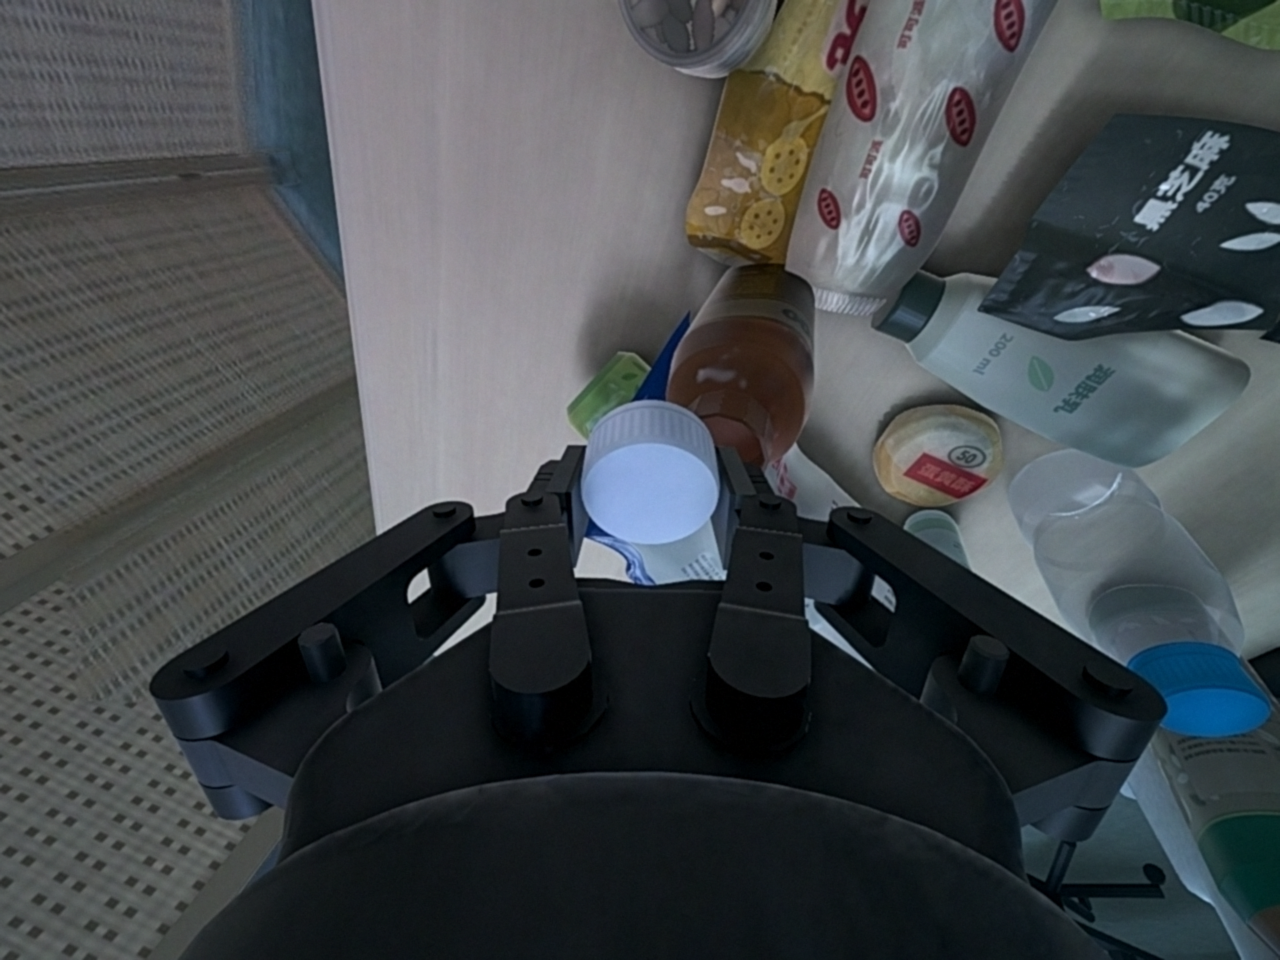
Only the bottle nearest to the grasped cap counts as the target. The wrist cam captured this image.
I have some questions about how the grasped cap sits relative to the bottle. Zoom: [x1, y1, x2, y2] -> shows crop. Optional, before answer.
[470, 220, 830, 580]
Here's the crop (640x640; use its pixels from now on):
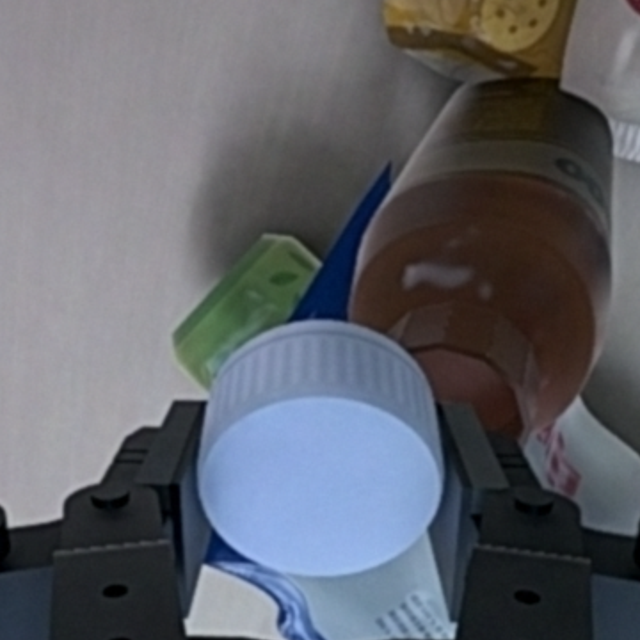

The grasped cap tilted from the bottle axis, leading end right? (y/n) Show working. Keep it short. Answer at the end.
Leading end at [320, 413]
20 mm back along its center line: [319, 490]
If it were straight, that would be at [285, 482]
The difference has a component of 35.1 px right
At about 6.45 px/mm, that's 35.1 / 6.45 = 5.4 mm
Its tail end leans asin(5.4 / 20) = 16° that way, so its leading end points left
Final answer: no

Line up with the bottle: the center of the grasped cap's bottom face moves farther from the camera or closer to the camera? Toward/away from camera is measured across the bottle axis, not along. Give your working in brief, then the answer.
Leading end at [320, 413], bottle at [441, 421]
Gap along the axis ≈ 16.9 mm
Pushed straight on, it lands at [344, 365]
Its miss has a component of 16.0 px closer to the camera
Scale that way ≈ 4.48 px/mm
Offset = 16.0 / 4.48 = 3.6 mm
Final answer: farther

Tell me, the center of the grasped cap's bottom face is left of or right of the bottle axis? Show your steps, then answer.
Leading end at [320, 413], bottle at [441, 421]
Gap along the axis ≈ 16.9 mm
Pushed straight on, it lands at [344, 365]
Its miss has a component of 110.5 px left
Scale that way ≈ 5.35 px/mm
Offset = 110.5 / 5.35 = 20.7 mm
Final answer: left

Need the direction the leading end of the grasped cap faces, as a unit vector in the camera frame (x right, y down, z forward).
[0.02, -0.64, 0.77]

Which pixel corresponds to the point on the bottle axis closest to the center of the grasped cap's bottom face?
[425, 473]
